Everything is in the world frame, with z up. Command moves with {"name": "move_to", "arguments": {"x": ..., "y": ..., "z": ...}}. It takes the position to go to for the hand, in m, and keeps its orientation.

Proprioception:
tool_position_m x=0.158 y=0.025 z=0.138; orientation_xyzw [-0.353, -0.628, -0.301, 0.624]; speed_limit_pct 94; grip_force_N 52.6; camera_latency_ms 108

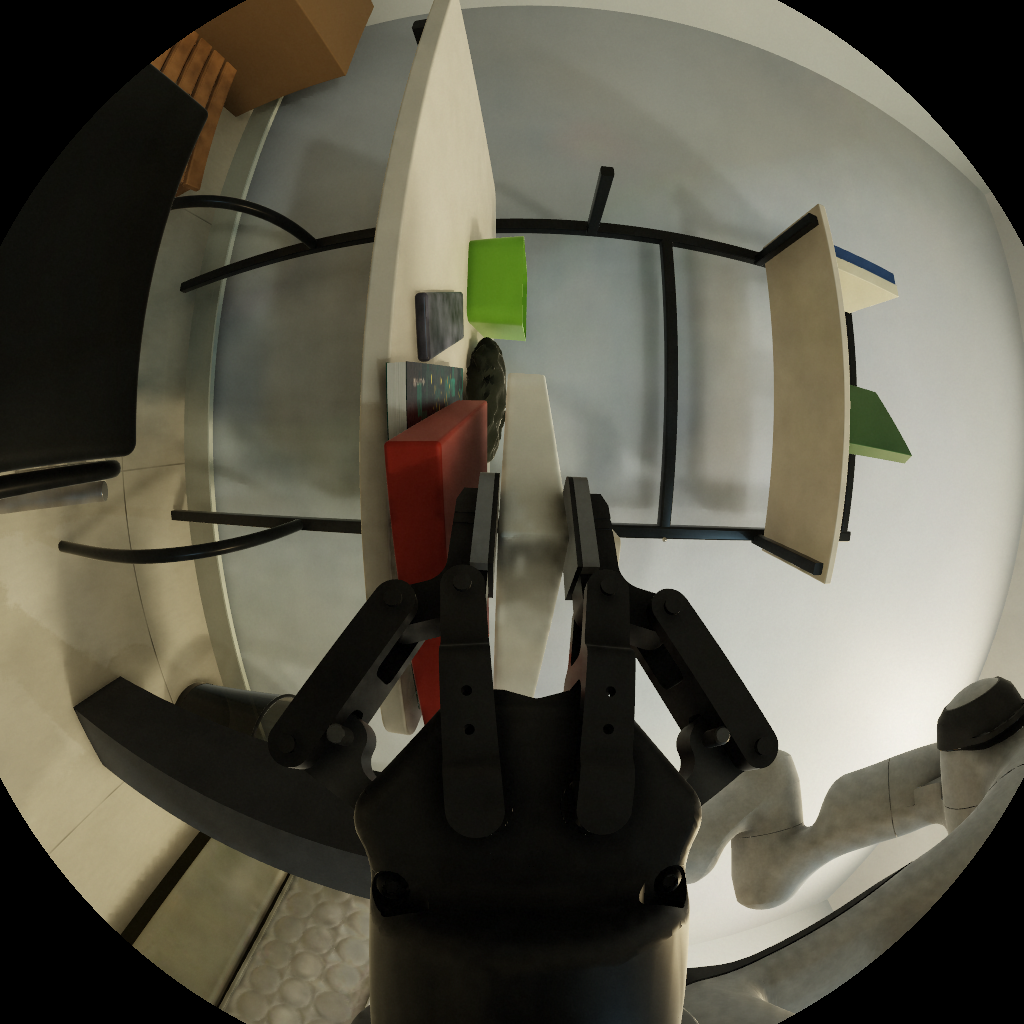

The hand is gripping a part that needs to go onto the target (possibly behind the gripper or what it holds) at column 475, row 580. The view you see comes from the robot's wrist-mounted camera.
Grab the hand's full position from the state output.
x=0.158 y=0.025 z=0.138
